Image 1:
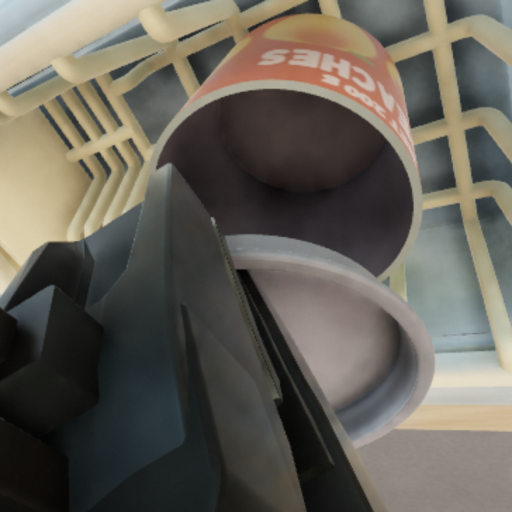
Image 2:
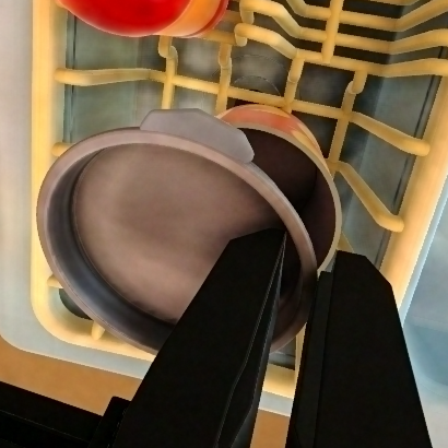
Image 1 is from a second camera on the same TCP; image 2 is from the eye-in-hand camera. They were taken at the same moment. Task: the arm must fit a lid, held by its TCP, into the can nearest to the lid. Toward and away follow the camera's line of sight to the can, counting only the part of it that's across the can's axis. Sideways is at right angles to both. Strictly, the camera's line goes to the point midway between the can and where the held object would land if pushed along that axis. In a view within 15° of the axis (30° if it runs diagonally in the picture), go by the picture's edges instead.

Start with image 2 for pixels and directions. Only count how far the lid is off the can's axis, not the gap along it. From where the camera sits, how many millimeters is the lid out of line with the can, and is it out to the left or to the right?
11.9 mm, to the left
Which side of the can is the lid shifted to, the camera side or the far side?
The camera side, 1.8 mm.
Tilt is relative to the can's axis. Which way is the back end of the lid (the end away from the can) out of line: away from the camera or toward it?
Away from the camera
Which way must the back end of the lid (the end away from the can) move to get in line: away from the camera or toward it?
Toward it
